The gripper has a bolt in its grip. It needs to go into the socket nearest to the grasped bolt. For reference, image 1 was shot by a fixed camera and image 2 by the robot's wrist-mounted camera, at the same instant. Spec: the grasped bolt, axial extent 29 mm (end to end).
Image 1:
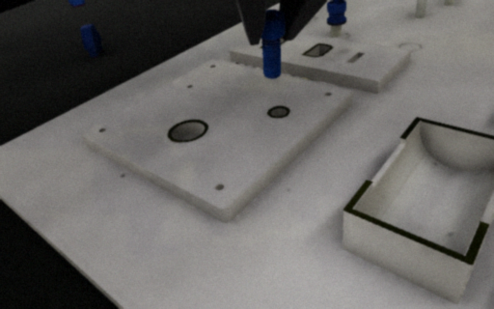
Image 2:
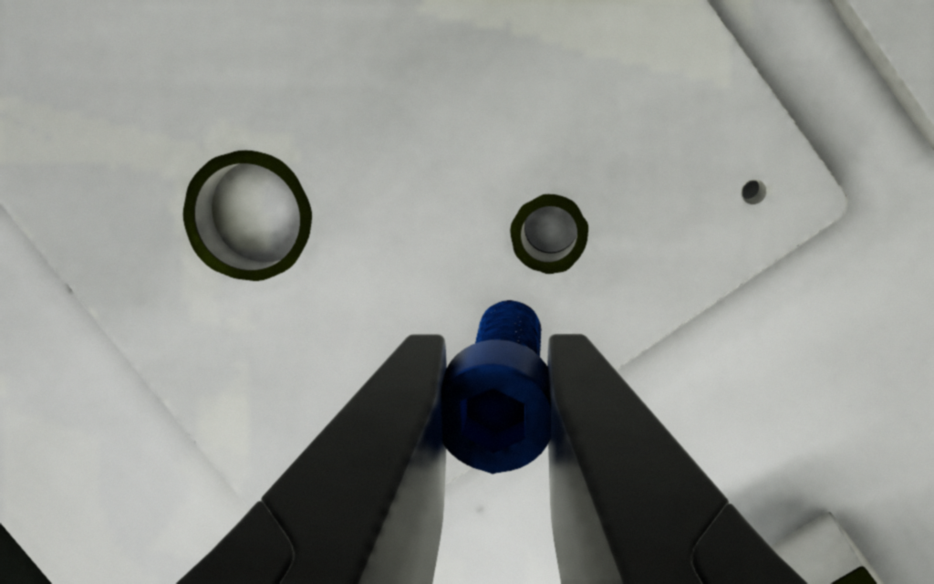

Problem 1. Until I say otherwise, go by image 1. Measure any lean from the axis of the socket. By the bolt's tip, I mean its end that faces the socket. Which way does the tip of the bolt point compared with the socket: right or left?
Left
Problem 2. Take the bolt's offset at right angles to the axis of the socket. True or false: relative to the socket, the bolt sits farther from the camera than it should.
False
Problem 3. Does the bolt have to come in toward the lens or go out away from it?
out
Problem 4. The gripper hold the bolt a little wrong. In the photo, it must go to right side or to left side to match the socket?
Right side
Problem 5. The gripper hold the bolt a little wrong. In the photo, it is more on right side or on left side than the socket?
Left side
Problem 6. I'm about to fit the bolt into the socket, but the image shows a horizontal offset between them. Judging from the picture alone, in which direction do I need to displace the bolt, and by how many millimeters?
Right, 1.7 mm.
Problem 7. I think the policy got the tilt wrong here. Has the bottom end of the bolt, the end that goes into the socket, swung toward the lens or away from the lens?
away
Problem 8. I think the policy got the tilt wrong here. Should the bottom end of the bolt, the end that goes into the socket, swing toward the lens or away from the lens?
toward
